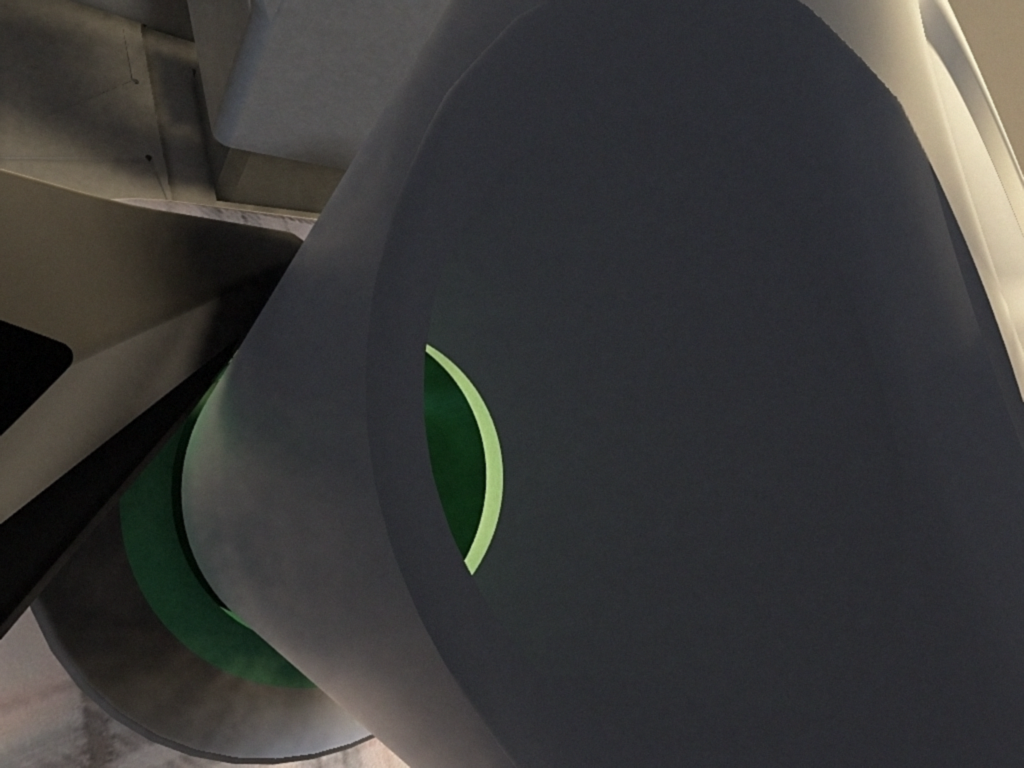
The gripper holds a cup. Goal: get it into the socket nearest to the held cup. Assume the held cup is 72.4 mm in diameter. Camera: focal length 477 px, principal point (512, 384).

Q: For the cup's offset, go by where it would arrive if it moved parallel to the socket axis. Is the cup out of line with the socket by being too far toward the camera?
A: Yes
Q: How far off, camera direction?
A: 1 mm too close to the camera.
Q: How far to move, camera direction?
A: 1 mm away from the camera.
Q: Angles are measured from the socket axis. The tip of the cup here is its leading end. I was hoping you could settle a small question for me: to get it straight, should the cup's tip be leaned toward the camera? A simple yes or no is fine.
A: Yes
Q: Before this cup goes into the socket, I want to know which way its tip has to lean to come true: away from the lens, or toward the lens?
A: Toward the lens
